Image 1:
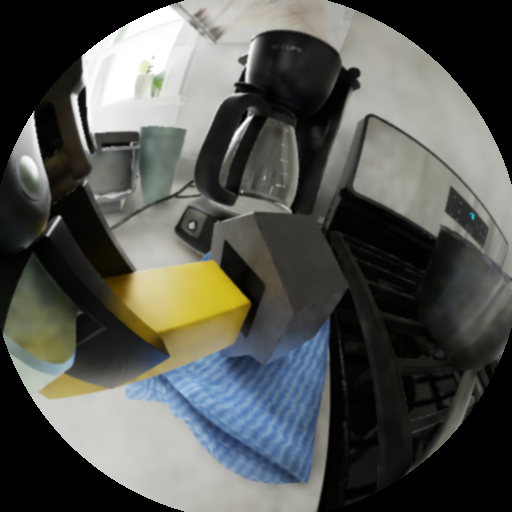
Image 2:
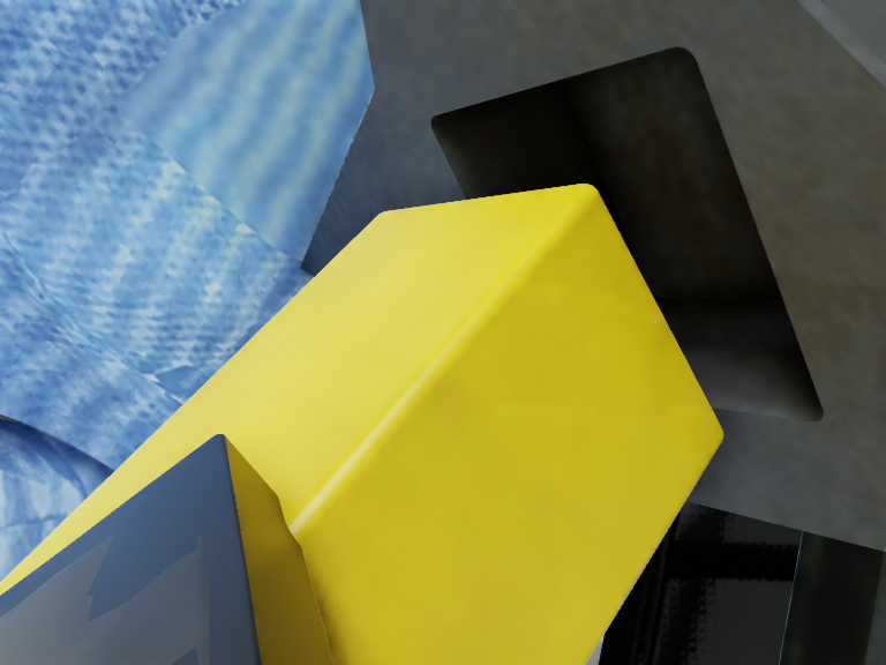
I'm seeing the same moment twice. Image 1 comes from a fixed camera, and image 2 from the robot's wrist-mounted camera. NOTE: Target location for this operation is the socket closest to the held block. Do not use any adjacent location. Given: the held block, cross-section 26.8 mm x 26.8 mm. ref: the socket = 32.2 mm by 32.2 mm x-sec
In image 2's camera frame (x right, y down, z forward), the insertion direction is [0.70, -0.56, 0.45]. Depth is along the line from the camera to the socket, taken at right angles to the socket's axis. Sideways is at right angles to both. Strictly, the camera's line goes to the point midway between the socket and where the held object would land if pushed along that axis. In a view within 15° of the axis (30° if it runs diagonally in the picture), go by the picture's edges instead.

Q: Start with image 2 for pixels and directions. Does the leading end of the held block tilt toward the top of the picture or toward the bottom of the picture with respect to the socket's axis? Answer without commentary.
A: Up

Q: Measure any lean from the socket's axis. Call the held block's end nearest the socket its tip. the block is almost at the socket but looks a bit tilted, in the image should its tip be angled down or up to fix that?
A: its tip should be angled down.

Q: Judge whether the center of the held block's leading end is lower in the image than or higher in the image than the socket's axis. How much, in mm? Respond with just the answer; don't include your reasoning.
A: Lower, 0.5 mm

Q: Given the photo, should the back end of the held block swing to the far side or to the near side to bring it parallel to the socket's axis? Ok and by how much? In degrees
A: 0°

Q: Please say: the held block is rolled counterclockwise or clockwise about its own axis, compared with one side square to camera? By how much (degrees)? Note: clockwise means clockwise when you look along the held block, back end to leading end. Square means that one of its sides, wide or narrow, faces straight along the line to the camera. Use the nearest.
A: Clockwise, 34°

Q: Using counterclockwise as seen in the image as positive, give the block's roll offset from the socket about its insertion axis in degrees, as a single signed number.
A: -2

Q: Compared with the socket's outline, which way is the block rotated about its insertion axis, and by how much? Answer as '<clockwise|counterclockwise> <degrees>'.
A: clockwise 2

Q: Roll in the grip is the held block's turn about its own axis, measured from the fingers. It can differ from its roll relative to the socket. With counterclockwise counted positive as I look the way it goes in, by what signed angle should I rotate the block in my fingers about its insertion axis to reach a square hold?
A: 2°

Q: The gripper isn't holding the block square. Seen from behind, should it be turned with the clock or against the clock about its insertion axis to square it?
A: It should be turned against the clock.

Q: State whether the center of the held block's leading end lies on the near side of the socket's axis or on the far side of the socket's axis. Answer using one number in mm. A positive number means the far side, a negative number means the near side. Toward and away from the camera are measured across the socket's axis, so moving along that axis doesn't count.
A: 4.5

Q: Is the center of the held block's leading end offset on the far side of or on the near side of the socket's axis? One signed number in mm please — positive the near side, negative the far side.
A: -4.5
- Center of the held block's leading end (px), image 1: (223, 303)
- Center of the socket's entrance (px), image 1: (234, 289)
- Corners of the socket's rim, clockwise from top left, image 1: (224, 238), (266, 285), (246, 339), (216, 292)
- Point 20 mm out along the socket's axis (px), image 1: (189, 299)
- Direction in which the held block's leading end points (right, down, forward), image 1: [0.72, -0.11, 0.69]
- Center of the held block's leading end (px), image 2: (546, 314)
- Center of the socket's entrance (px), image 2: (607, 255)
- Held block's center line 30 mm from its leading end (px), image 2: (331, 579)
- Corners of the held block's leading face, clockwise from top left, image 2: (380, 207), (597, 175), (732, 435), (513, 407)
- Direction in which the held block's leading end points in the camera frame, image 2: [0.59, -0.67, 0.46]
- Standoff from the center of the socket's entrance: 5.9 mm
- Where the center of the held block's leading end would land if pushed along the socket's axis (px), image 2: (587, 280)
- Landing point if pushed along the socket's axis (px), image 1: (236, 299)
